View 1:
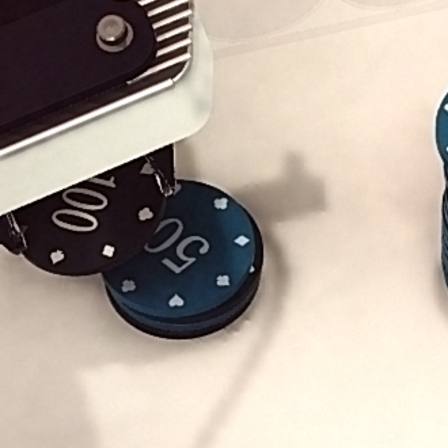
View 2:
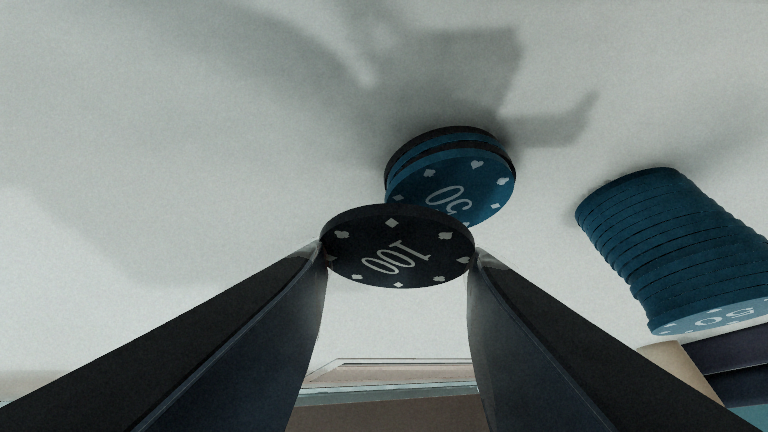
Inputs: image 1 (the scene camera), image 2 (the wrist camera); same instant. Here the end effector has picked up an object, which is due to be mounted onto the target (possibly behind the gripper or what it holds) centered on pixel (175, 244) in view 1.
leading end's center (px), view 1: (87, 205)
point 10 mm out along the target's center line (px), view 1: (172, 221)
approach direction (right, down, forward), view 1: [-0.04, 0.58, 0.81]
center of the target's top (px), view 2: (449, 201)
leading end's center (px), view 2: (396, 248)
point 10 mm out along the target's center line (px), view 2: (457, 230)
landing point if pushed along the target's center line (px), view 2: (387, 194)
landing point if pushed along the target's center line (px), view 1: (93, 245)
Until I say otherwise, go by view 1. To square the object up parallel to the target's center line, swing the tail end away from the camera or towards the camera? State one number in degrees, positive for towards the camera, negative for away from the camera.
-2
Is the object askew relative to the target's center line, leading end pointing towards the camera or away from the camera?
away
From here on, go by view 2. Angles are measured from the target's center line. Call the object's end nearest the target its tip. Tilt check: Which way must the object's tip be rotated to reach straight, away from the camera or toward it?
The tip must be rotated 2° toward the camera.
